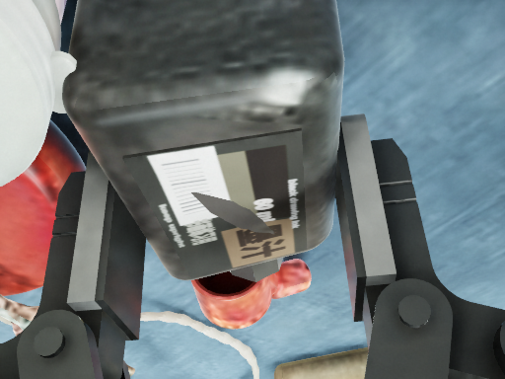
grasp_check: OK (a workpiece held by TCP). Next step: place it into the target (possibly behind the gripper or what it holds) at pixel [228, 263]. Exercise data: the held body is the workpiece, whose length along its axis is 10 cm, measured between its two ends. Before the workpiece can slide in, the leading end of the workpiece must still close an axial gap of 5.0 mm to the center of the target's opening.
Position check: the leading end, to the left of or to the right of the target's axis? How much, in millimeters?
Right, 9 mm
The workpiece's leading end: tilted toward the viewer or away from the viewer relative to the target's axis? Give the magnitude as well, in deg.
Away, 10 degrees
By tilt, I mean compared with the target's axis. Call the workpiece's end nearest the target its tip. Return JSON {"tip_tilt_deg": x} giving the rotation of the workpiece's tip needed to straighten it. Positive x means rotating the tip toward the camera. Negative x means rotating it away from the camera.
{"tip_tilt_deg": 10}
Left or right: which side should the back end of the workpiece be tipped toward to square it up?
Right
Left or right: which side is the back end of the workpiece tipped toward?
Left
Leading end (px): [254, 251]
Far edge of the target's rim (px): [222, 235]
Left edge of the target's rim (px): [194, 271]
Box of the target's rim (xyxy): [194, 235, 262, 294]
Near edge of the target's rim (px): [234, 293]
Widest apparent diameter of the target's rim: 69 px
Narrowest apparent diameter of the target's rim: 59 px
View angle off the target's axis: 31 degrees
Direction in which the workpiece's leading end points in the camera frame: [0.10, 0.46, 0.88]
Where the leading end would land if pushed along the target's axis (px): [255, 259]
